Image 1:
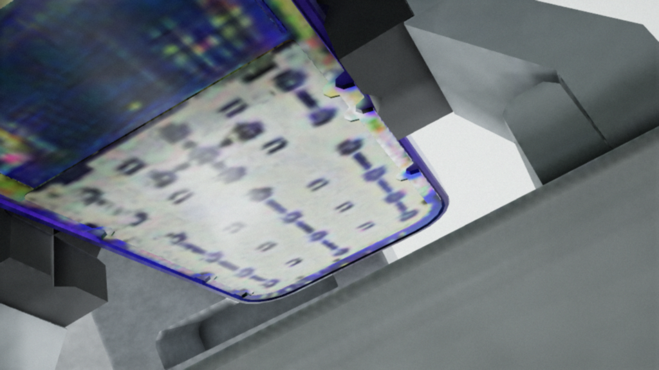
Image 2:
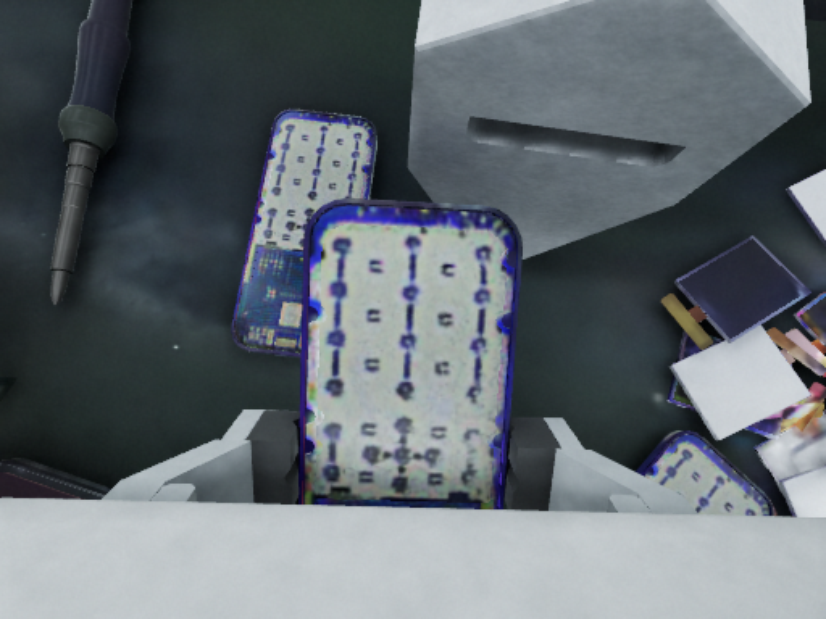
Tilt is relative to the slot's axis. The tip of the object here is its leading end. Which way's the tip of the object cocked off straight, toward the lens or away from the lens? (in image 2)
Toward
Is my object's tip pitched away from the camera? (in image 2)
No.
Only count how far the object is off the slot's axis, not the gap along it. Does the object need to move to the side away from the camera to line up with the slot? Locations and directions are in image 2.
Yes
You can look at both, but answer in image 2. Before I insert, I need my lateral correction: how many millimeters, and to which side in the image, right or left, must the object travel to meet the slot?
34 mm, right
